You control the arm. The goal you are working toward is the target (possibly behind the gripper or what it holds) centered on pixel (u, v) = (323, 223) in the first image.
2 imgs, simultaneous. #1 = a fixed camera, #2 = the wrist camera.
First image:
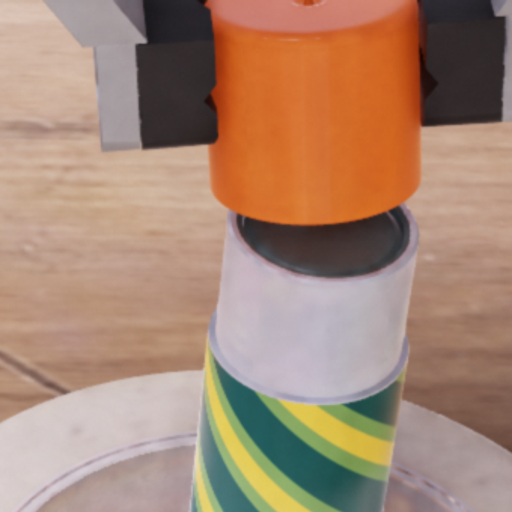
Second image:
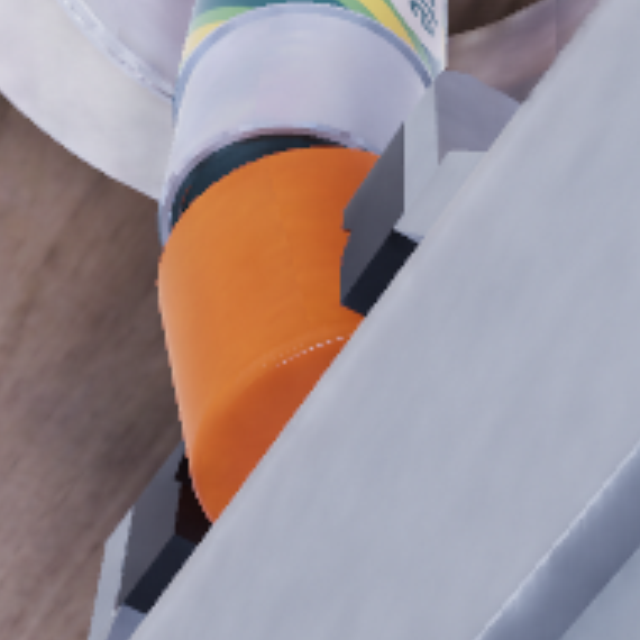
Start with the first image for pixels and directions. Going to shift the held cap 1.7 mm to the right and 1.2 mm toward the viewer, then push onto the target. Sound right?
No. Tilt the held cap's back end 9° to the right and 11° toward the viewer, pivoting on its leading end. Then make that move, and push it straight on.
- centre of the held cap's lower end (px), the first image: (315, 179)
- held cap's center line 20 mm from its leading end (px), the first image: (309, 30)
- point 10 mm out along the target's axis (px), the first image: (332, 159)
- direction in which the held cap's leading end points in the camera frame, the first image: [0.07, 0.89, 0.46]
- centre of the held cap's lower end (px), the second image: (309, 270)
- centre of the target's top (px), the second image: (291, 235)
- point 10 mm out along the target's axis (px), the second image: (282, 304)
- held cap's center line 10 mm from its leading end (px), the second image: (328, 343)
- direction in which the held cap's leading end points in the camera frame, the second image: [-0.23, -0.57, 0.79]
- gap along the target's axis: 5.8 mm
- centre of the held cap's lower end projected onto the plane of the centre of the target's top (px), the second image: (314, 231)
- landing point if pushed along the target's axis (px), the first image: (310, 216)
